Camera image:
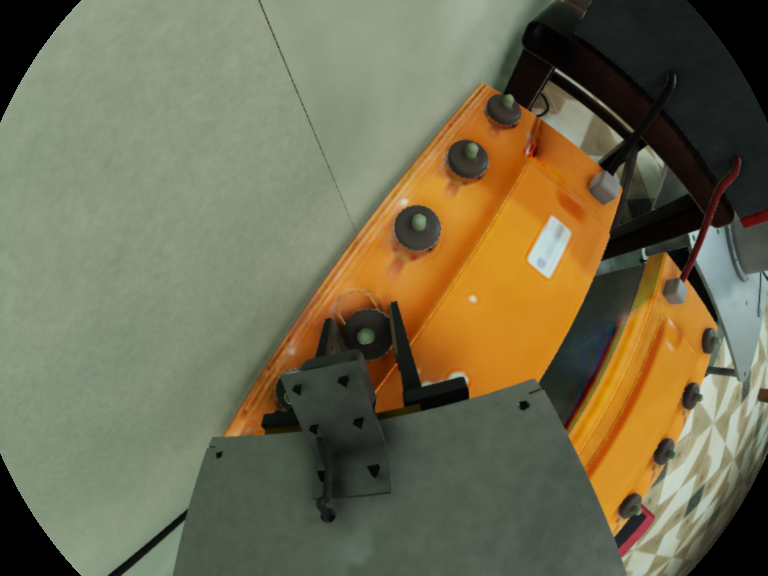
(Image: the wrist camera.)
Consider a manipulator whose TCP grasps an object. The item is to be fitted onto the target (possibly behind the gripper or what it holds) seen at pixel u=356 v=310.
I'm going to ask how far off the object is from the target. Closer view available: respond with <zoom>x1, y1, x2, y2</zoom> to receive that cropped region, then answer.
<zoom>310, 280, 440, 410</zoom>
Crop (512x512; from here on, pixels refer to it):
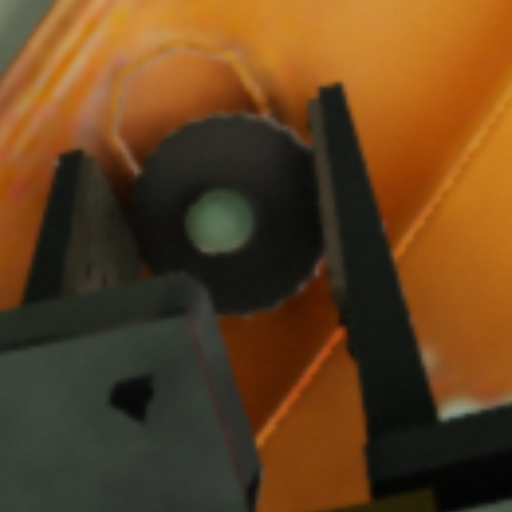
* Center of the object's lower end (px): [236, 212]
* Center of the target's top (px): [184, 121]
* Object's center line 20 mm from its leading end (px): [217, 223]
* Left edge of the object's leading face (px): [137, 210]
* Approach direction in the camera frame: [0.03, 0.10, 0.99]
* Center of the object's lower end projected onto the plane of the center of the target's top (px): [237, 211]
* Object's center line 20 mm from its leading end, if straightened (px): [226, 219]

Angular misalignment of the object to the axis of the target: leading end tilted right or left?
Right

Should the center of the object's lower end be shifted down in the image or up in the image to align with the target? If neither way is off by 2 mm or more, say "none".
Up

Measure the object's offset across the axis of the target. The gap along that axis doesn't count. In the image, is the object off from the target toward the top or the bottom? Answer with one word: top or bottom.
bottom

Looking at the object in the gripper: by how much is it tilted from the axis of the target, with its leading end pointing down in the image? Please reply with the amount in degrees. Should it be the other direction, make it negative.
-2
